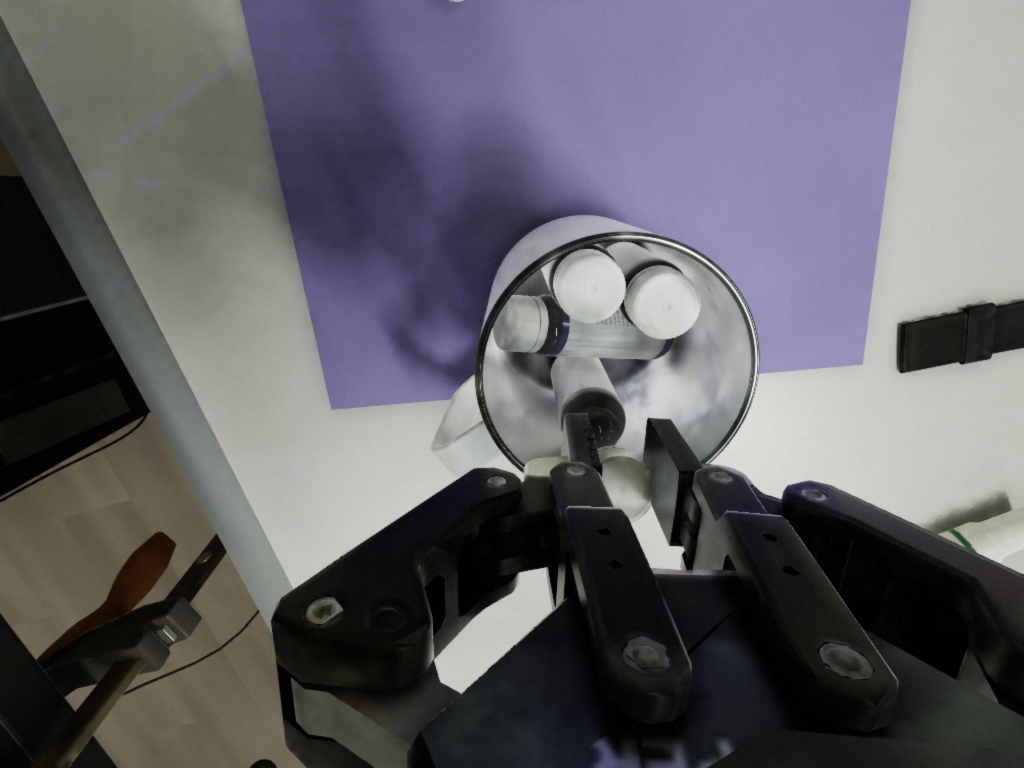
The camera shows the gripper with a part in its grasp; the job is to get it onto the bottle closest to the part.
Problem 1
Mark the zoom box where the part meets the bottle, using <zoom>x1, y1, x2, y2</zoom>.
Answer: <zoom>510, 390, 680, 560</zoom>
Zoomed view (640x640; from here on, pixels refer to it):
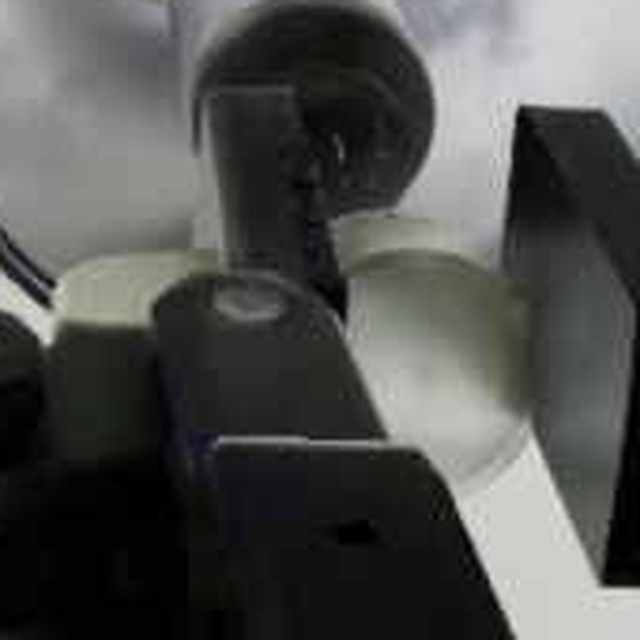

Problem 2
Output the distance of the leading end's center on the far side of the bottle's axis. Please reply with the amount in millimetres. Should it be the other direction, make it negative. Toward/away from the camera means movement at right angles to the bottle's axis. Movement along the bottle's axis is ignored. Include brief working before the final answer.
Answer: Leading end at (384, 335), bottle at (327, 162)
Gap along the axis ≈ 22.3 mm
Pushed straight on, it lands at (344, 216)
Its miss has a component of 56.5 px away from the camera
Scale that way ≈ 9.61 px/mm
Offset = 56.5 / 9.61 = 5.9 mm
Answer: 5.9

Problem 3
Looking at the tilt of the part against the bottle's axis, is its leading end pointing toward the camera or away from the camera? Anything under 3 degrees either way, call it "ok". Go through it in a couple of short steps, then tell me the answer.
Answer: Leading end at (384, 335)
10 mm back along its center line: (405, 367)
If it were straight, that would be at (405, 398)
The difference has a component of 26.8 px toward the camera
At about 10.96 px/mm, that's 26.8 / 10.96 = 2.4 mm
Its back end leans asin(2.4 / 10) = 14° that way, so its leading end points away from the camera
Answer: Away

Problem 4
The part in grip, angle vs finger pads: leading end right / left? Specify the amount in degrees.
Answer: 0 degrees

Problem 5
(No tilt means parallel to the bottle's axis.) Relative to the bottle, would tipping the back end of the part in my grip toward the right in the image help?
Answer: No

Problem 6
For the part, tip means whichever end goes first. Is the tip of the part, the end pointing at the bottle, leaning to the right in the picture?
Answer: No

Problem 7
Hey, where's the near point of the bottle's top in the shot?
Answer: (302, 87)

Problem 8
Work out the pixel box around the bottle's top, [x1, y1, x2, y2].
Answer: [241, 82, 414, 240]
